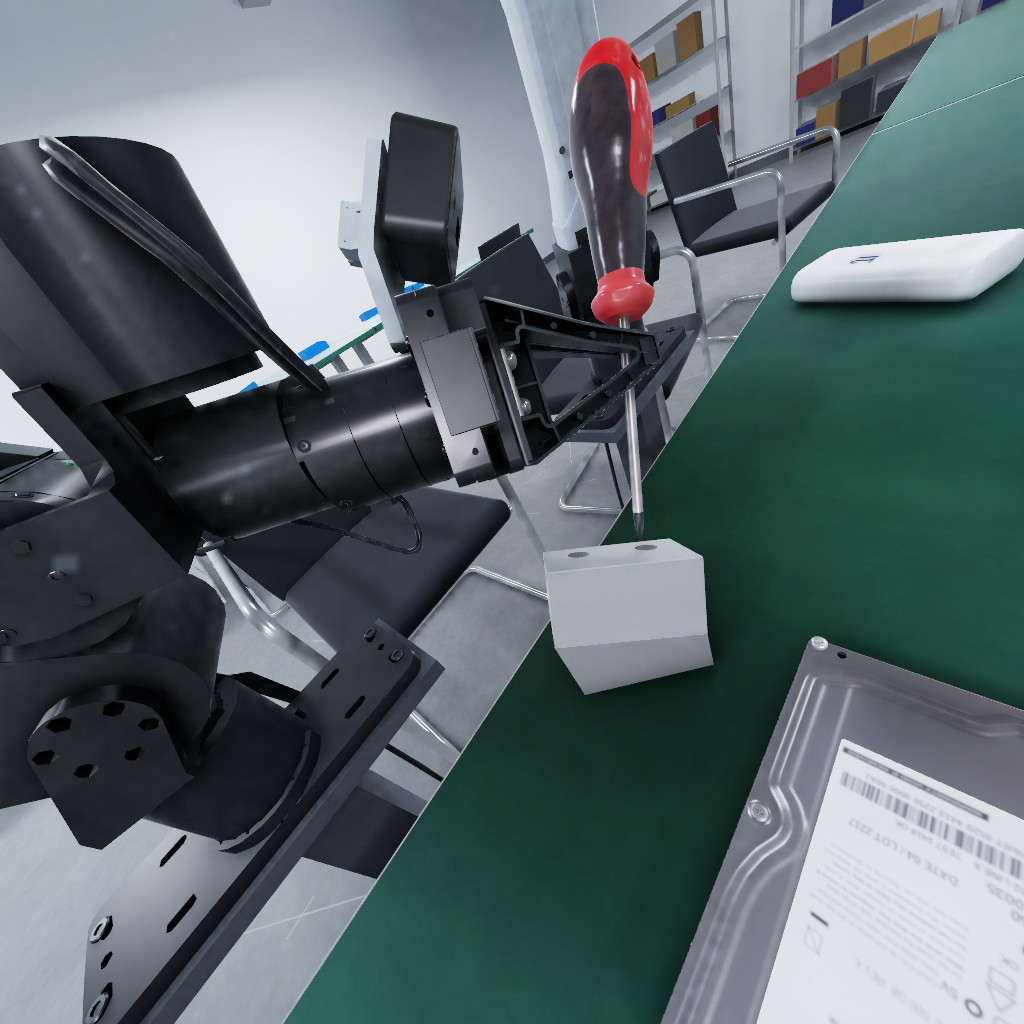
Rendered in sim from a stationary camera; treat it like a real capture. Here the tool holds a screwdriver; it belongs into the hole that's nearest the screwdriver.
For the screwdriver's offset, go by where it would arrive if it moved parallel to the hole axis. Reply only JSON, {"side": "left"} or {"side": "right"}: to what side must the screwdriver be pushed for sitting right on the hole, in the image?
{"side": "right"}

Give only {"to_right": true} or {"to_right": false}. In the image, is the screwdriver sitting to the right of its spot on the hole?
{"to_right": false}

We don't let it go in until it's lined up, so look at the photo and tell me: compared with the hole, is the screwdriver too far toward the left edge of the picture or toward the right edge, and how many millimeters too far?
Toward the left edge, 2 mm
